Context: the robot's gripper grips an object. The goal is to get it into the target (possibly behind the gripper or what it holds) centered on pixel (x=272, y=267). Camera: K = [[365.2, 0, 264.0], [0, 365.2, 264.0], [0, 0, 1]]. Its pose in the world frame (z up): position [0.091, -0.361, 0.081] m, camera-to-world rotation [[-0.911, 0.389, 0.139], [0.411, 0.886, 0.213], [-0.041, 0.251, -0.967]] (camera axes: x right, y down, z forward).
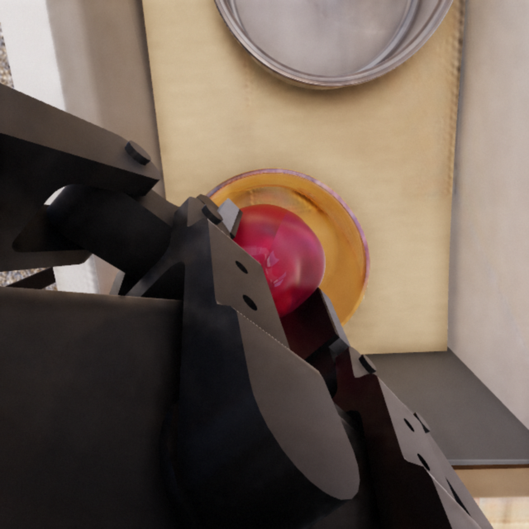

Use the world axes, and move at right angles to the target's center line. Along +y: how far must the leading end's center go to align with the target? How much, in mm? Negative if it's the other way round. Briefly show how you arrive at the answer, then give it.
Move right ≈ 3.7 mm, along [-0.91, 0.41, 0.00]
Move down in the image ≈ 7.2 mm, along [0.41, 0.91, 0.00]
y: 3.7 × 0.41 + 7.2 × 0.91 = 8.1 mm
=> 8.1
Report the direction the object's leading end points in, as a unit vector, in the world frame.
[-0.08, 0.03, -1.00]
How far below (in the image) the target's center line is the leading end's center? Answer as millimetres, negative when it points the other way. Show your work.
Leading end at (263, 256), target at (272, 267)
Gap along the axis ≈ 9.9 mm
Pushed straight in, it lands at (264, 251)
Its miss has a component of 16.4 px up in the image
Scale that way ≈ 2.28 px/mm
Offset = 16.4 / 2.28 = 7.2 mm
=> -7.2
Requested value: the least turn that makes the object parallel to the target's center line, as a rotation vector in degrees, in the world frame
[-2, -5, 0]
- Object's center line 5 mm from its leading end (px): (261, 259)
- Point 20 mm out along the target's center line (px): (271, 281)
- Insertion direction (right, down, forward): [0.04, -0.25, 0.97]
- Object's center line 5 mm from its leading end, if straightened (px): (262, 259)
